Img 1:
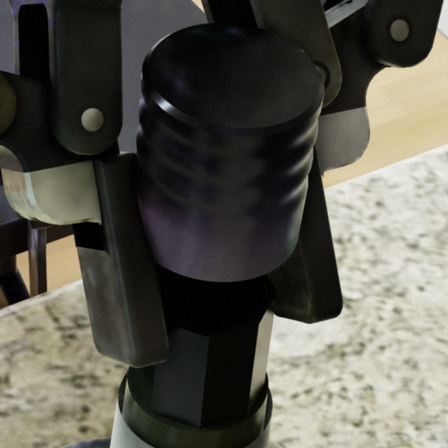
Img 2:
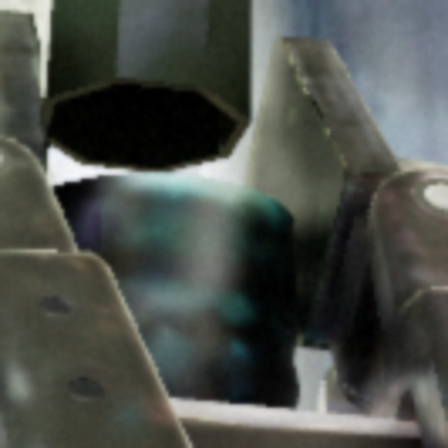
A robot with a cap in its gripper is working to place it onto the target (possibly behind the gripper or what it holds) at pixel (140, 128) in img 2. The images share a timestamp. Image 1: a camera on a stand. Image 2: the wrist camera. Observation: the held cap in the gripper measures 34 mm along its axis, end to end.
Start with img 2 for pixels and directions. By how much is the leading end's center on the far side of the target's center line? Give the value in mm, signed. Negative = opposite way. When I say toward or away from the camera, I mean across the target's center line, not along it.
-2.3

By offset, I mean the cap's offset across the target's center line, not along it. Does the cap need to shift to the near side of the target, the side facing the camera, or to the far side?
far

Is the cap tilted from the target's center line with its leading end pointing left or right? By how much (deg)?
0.9° left

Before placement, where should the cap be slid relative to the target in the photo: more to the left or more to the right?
It should be slid more to the left.

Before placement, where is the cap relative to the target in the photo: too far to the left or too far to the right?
It's too far to the right.
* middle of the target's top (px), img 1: (207, 287)
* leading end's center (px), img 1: (214, 223)
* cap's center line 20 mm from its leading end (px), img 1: (225, 137)
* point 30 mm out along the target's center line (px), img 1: (220, 163)
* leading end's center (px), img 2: (152, 227)
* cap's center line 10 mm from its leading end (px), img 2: (151, 311)
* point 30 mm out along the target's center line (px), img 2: (131, 374)
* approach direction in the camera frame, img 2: [0.10, -0.91, 0.41]
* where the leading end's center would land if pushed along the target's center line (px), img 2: (156, 120)
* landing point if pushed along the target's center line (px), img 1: (208, 277)

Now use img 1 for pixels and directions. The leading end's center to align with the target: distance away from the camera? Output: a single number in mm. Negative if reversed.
-2.9

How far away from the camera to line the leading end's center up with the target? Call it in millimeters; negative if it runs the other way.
-2.9
